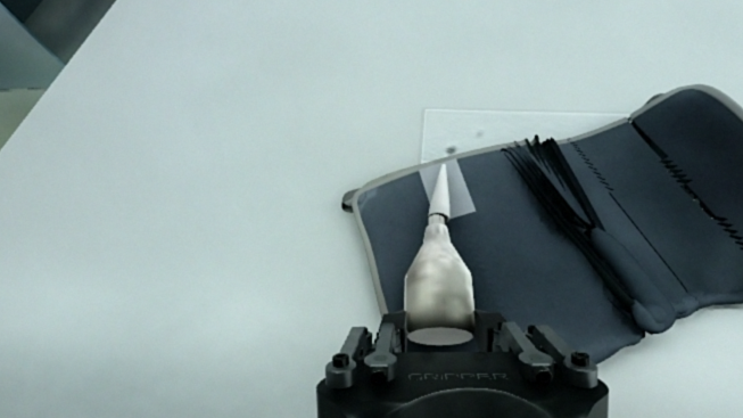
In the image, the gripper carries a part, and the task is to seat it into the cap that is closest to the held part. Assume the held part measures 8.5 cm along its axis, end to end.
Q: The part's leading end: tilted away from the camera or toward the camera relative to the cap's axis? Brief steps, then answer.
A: If it were straight, the part would be seen about 58° from end-on
It's seen about 56° from end-on
Its tail end leans 58 - 56 = 2° toward the camera, so its leading end points away from the camera
Final answer: Away
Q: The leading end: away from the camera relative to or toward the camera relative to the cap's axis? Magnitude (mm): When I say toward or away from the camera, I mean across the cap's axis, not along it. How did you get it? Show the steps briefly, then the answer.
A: Leading end at (436,219), cap at (438,218)
Gap along the axis ≈ 1.5 mm
Pushed straight in, it lands at (436,217)
Its miss has a component of 1.0 px toward the camera
Scale that way ≈ 0.74 px/mm
Offset = 1.0 / 0.74 = 1.4 mm
Final answer: Toward, 1.4 mm
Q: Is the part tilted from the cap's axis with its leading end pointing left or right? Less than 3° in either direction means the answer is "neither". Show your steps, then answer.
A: Leading end at (436,219)
50 mm back along its center line: (438,282)
If it were straight, that would be at (430,283)
The difference has a component of 8.1 px right
At about 1.54 px/mm, that's 8.1 / 1.54 = 5.3 mm
Its tail end leans asin(5.3 / 50) = 6° that way, so its leading end points left
Final answer: Left
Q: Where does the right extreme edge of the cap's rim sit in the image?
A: (447,219)
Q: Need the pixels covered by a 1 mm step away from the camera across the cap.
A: 0.7
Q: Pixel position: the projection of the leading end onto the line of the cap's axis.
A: (438,220)
